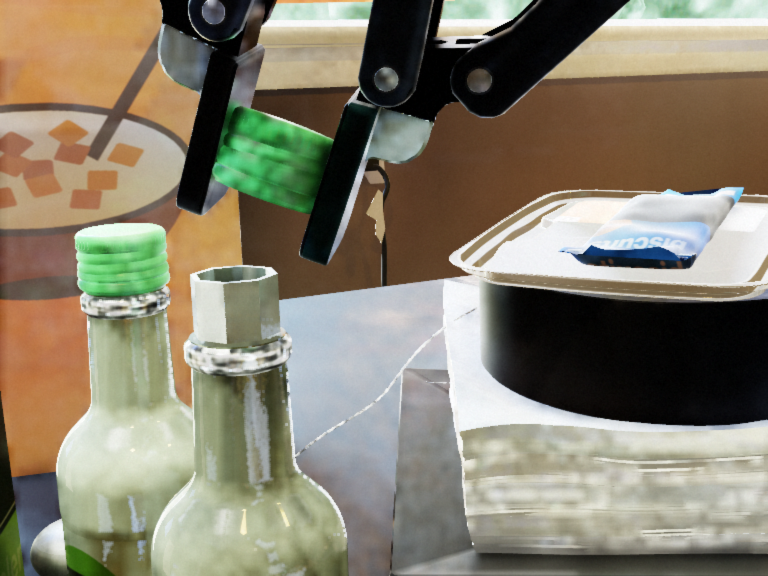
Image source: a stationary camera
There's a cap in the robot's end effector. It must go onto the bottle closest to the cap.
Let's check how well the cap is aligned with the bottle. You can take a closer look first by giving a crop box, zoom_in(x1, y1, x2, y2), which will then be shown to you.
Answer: zoom_in(140, 50, 390, 300)
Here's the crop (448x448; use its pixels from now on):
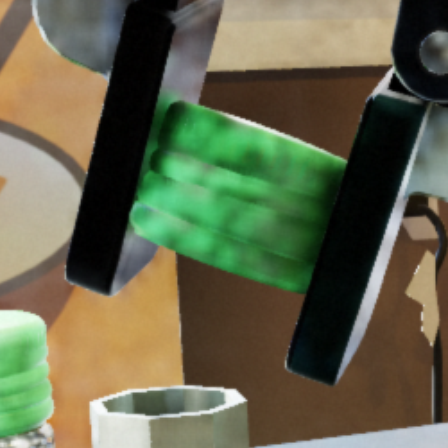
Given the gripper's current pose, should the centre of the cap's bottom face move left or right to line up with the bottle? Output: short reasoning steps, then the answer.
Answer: Bottom at (222, 263), bottle at (167, 401)
Gap along the axis ≈ 18.5 mm
Pushed straight on, it lands at (230, 408)
Its miss has a component of 62.2 px right
Scale that way ≈ 7.85 px/mm
Offset = 62.2 / 7.85 = 7.9 mm
Final answer: Left
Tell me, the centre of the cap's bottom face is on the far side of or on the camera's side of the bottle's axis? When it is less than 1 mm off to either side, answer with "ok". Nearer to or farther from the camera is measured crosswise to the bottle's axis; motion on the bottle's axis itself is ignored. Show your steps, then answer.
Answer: Bottom at (222, 263), bottle at (167, 401)
Gap along the axis ≈ 18.5 mm
Pushed straight on, it lands at (230, 408)
Its miss has a component of 10.2 px towards the camera
Scale that way ≈ 1.58 px/mm
Offset = 10.2 / 1.58 = 6.5 mm
Final answer: Camera's side
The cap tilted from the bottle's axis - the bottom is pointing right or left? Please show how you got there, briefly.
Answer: Bottom at (222, 263)
10 mm back along its center line: (249, 187)
If it were straight, that would be at (218, 182)
The difference has a component of 30.7 px right
At about 8.12 px/mm, that's 30.7 / 8.12 = 3.8 mm
Its top leans asin(3.8 / 10) = 22° that way, so its bottom points left
Final answer: Left
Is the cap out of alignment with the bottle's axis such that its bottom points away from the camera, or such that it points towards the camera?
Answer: Towards
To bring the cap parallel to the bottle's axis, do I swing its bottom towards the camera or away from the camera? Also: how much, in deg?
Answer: Away, 3°
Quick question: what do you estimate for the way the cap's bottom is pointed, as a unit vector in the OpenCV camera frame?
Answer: [-0.34, 0.93, 0.10]
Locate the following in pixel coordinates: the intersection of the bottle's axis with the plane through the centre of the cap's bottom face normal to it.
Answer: (158, 259)
